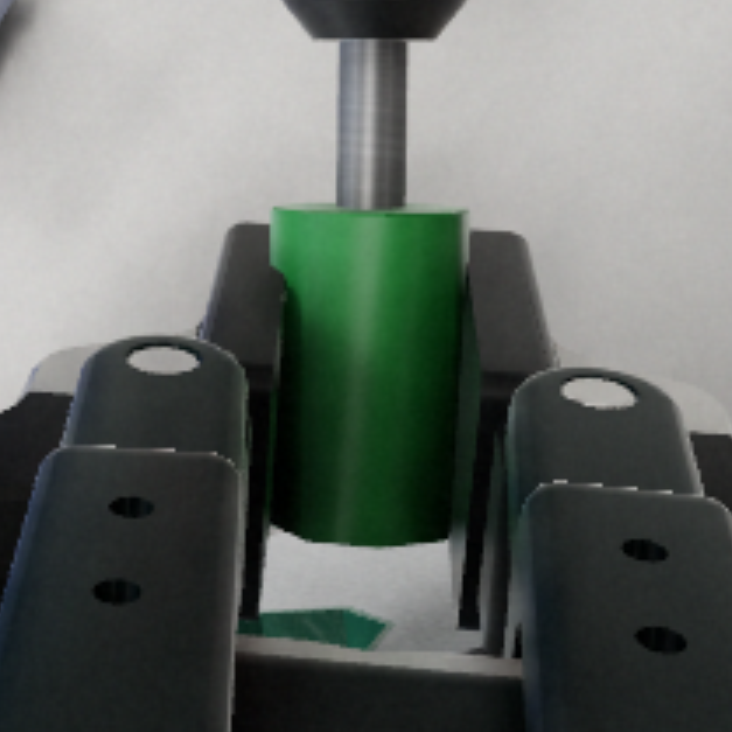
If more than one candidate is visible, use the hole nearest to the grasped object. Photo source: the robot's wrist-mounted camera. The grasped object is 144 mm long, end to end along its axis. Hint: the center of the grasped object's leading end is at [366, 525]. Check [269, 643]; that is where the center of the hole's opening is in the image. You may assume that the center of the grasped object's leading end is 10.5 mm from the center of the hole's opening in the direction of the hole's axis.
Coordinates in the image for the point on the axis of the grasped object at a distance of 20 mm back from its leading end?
[369, 298]
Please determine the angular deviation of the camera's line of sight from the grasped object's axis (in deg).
77
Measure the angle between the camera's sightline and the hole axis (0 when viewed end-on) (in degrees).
74
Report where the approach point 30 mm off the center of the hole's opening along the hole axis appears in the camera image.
[218, 318]
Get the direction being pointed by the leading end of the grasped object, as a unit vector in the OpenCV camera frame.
[-0.01, 1.00, 0.08]
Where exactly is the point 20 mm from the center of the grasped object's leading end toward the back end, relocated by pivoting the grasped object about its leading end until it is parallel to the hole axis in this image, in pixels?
[331, 301]
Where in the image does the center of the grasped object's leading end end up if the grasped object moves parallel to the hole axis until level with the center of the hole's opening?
[383, 641]
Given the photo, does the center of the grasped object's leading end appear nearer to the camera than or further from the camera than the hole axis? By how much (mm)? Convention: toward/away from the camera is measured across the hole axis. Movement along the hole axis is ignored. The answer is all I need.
4.6 mm nearer
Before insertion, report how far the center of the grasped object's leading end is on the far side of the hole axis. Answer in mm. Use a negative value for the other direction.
-4.6
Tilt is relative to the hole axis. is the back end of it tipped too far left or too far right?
right
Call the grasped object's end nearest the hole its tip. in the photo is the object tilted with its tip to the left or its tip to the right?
left
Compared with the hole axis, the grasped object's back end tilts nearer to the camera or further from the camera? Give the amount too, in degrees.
1° nearer
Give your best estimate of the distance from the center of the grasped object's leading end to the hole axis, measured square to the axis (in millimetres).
11.2
